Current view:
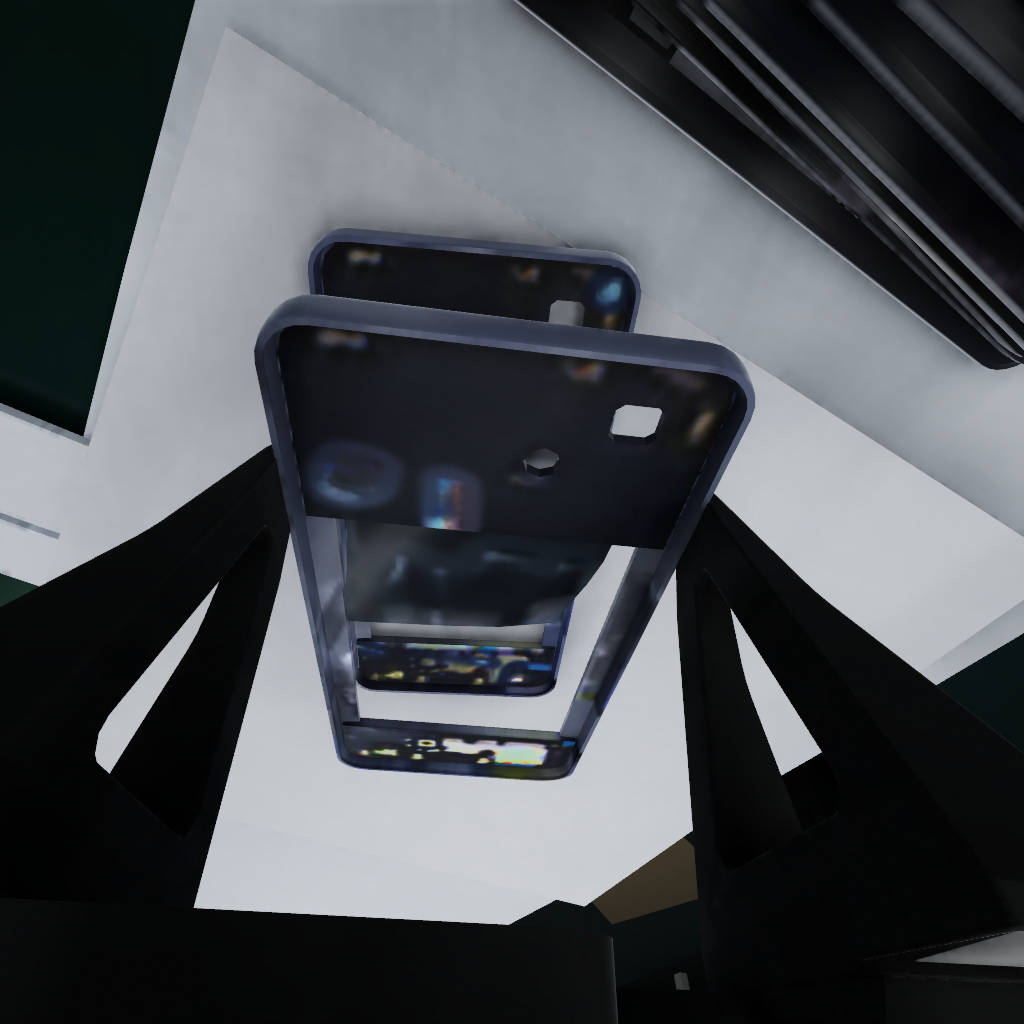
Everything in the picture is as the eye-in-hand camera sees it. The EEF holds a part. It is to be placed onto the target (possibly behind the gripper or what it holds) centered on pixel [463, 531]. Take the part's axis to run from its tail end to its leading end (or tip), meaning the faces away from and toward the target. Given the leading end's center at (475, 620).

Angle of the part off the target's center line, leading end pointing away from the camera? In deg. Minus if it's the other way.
-8
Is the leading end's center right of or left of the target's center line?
Right
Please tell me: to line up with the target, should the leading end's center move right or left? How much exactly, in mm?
4.7 mm left
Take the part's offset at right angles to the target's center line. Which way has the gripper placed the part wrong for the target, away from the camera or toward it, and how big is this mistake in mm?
Toward the camera, 5.4 mm.
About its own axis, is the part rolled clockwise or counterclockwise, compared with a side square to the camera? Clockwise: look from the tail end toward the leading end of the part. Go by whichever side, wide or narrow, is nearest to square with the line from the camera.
Clockwise
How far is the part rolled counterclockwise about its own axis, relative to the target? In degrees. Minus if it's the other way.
-2
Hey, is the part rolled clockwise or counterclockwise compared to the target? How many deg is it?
2° clockwise
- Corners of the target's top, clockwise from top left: (300, 229), (651, 261), (554, 700), (352, 692)
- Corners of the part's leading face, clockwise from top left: (257, 284), (763, 345), (567, 762), (343, 746)
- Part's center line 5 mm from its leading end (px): (474, 638)
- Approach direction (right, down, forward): [-0.02, -0.62, 0.79]
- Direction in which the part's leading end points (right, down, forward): [0.02, -0.72, 0.69]
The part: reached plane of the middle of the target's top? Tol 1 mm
No
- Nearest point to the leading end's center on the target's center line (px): (456, 634)
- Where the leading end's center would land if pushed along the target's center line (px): (479, 518)
